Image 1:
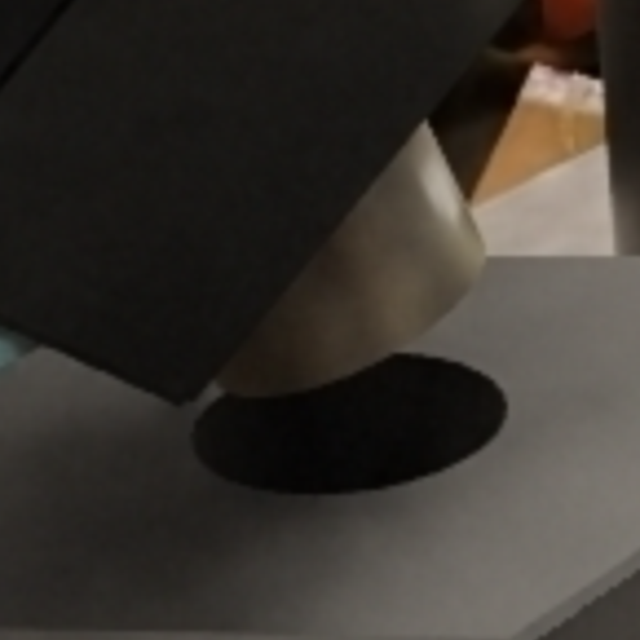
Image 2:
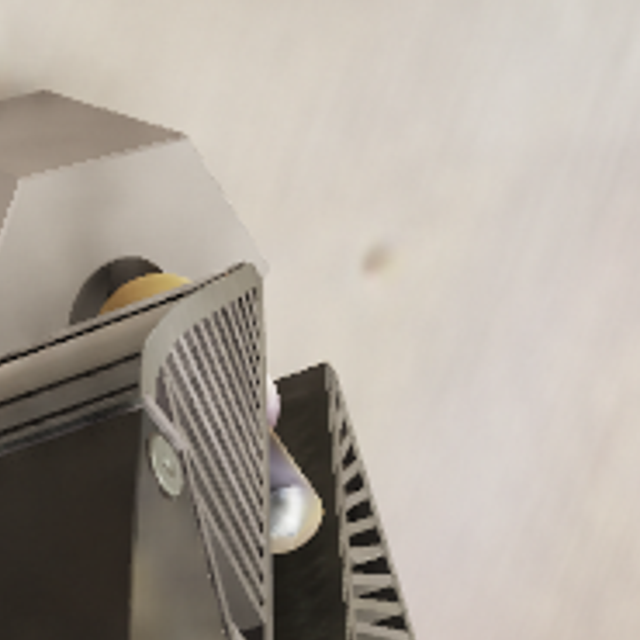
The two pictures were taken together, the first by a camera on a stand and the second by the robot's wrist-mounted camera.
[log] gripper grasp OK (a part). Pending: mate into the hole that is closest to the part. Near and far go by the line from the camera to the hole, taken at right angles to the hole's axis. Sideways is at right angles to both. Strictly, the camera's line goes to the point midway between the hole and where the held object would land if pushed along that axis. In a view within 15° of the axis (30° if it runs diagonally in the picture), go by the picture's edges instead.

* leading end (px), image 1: (346, 305)
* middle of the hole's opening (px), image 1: (350, 420)
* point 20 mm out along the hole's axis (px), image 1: (305, 39)
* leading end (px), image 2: (153, 328)
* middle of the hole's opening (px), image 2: (122, 317)
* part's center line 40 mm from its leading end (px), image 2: (278, 511)
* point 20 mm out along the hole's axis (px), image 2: (221, 366)
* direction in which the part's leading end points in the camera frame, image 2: [-0.34, -0.27, 0.90]
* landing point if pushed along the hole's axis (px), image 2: (124, 314)
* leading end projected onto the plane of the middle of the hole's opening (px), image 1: (359, 417)
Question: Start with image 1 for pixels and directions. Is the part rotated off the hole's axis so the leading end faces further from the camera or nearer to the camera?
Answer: further
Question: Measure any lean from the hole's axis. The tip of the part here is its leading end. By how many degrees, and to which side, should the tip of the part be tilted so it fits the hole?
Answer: 19° to the left
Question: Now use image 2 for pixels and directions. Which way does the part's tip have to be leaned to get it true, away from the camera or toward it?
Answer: Toward
